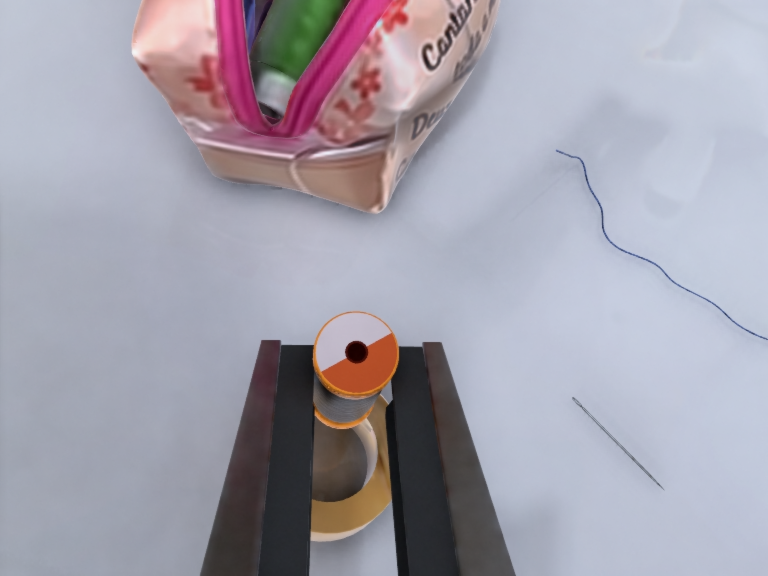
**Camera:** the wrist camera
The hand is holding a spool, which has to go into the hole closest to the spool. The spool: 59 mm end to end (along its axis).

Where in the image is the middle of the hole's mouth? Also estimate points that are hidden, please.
(327, 449)
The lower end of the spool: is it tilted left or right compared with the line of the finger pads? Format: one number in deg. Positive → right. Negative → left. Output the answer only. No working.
-2
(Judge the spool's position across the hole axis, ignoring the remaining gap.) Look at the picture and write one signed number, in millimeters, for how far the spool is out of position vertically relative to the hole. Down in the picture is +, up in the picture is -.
-12 mm
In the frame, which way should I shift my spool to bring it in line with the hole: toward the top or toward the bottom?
bottom
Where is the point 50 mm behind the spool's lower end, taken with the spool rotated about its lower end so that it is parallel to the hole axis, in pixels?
(367, 338)
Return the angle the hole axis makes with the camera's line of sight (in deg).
12°
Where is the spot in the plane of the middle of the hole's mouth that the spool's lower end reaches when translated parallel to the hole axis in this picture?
(337, 405)
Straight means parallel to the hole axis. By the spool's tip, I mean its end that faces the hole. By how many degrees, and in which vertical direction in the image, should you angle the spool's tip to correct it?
6° down
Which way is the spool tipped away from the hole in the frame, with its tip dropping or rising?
rising
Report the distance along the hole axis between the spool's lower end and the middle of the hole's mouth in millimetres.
Unclear when looking along the axis: about 1 to 26 mm. A side view would settle it.
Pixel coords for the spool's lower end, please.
(341, 396)
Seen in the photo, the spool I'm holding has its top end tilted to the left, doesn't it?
Yes
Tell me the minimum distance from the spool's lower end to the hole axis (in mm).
13 mm
